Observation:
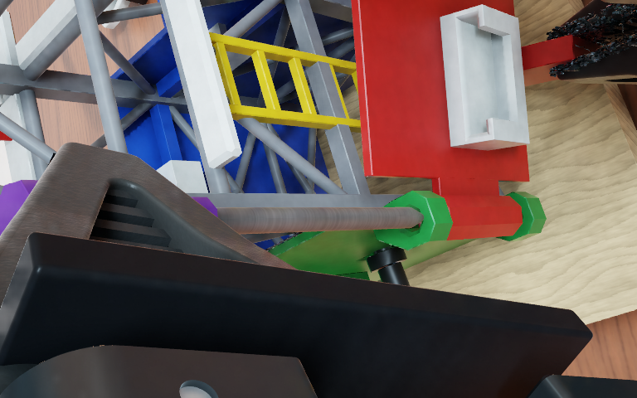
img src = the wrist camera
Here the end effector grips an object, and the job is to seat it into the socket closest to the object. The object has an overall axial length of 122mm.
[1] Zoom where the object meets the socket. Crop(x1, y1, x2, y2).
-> crop(340, 170, 450, 280)
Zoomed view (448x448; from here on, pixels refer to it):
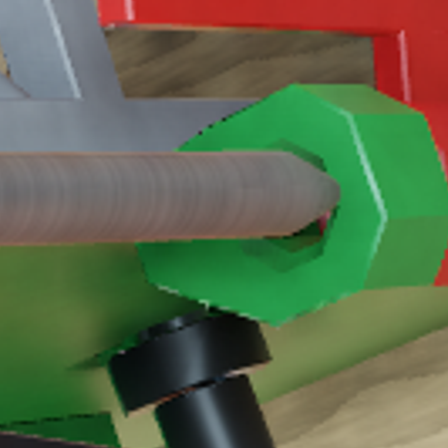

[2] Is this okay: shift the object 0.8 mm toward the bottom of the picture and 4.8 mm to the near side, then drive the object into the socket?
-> No. That move goes the wrong way. Shift the object 0.8 mm toward the bottom of the picture and 4.8 mm to the far side. Then slide it straight in.

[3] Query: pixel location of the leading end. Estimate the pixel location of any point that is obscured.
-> [330, 192]

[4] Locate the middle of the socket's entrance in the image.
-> [282, 205]

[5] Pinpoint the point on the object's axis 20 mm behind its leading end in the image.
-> [156, 195]

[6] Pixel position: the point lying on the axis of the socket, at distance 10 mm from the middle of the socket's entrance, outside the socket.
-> [200, 208]

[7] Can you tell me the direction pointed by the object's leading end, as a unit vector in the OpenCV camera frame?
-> [0.68, 0.01, 0.73]

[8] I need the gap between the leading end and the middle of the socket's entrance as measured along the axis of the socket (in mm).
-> 0.9

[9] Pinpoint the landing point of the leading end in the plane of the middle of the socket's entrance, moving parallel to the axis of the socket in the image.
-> [336, 192]

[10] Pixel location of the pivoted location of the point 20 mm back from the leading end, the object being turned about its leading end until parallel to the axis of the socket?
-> [160, 198]
